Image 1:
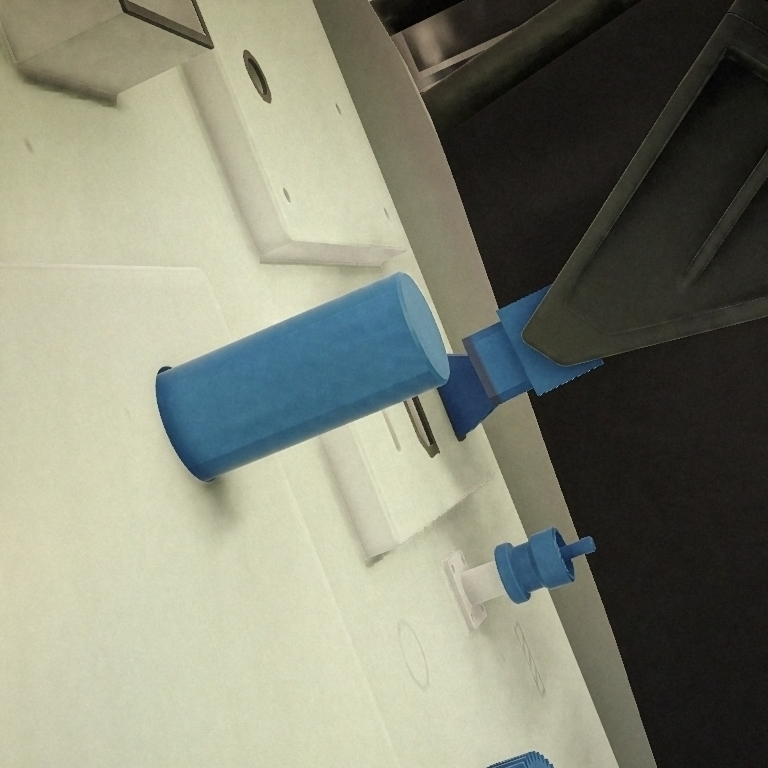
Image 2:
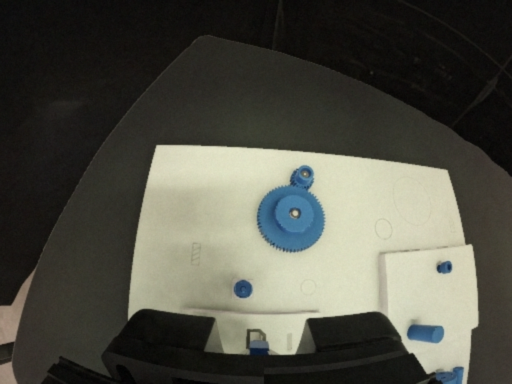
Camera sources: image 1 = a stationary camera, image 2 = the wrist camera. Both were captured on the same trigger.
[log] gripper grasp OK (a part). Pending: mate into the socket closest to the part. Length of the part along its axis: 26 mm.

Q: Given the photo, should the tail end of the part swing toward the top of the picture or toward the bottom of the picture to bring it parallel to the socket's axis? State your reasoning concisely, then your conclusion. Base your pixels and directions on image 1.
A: Leading end at (478, 373)
10 mm back along its center line: (517, 353)
If it were straight, that would be at (518, 356)
The difference has a component of 3.3 px toward the top of the picture
At about 4.4 px/mm, that's 3.3 / 4.4 = 0.7 mm
Its tail end leans asin(0.7 / 10) = 4° that way, so its leading end points toward the bottom of the picture
Final answer: Down
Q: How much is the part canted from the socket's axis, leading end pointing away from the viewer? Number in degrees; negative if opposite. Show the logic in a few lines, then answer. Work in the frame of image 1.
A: Leading end at (478, 373)
10 mm back along its center line: (517, 353)
If it were straight, that would be at (518, 356)
The difference has a component of 0.5 px away from the viewer
At about 0.68 px/mm, that's 0.5 / 0.68 = 0.7 mm
Its tail end leans asin(0.7 / 10) = 4° that way, so its leading end points toward the viewer
Final answer: -4
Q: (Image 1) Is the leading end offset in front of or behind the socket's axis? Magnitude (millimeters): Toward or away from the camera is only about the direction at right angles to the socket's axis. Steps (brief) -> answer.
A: Image 1: leading end at (478, 373), socket at (414, 408)
Image 2: leading end at (258, 350), socket at (256, 342)
Let g be the gap along the axis, d the offset away from image 1's camera, and s the offset downward in image 1
s ≈ -2.2 mm
In image 1 it looks 16.6 mm out along the axis: 0.97 g + 0.23 d = 16.6
In image 2 it looks -0.2 mm across the axis (right is positive): -0.95 d + 0.32 s = -0.2
Solving: g = 17.2 mm, d = -0.5 mm
Final answer: In front, 0.5 mm
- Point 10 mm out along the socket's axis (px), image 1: (454, 393)
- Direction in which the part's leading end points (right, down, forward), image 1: [-0.88, 0.44, 0.16]
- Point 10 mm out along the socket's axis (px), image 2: (257, 345)
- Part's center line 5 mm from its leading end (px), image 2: (258, 352)
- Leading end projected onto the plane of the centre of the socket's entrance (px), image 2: (256, 345)
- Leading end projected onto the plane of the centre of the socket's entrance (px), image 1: (410, 400)
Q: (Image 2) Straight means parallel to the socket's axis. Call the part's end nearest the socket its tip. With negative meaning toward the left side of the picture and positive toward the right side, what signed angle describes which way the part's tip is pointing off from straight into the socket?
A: +5°
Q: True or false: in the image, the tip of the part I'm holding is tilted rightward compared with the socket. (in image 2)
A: True
